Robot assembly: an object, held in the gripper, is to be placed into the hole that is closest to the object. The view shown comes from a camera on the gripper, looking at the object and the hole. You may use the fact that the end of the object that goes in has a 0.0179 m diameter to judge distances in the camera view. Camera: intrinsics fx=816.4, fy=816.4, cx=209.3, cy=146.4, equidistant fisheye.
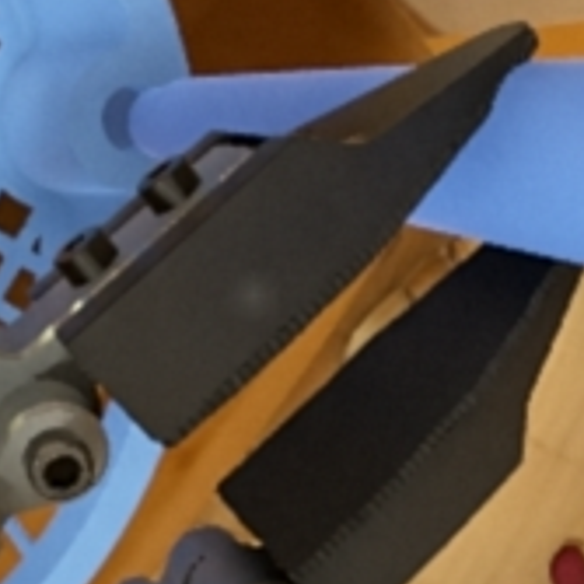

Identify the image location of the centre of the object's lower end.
(161, 122)
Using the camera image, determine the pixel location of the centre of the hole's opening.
(134, 118)
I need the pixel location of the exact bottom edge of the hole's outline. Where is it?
(132, 153)
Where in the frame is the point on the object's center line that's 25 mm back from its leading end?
(196, 125)
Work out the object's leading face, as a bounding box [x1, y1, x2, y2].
[127, 87, 193, 157]
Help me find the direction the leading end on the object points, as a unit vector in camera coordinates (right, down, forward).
[-0.37, -0.06, 0.93]
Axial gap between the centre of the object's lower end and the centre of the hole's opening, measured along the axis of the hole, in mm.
13.4 mm
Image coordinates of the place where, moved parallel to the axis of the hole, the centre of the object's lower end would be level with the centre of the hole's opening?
(140, 120)
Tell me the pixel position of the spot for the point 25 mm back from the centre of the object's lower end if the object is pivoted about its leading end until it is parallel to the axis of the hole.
(205, 125)
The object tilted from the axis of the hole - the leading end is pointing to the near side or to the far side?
Far side
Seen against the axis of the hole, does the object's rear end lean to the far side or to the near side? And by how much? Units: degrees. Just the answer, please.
6 degrees to the near side
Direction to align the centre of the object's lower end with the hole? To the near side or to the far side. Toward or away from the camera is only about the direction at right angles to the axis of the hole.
Near side
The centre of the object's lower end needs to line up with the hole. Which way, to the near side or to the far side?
Near side
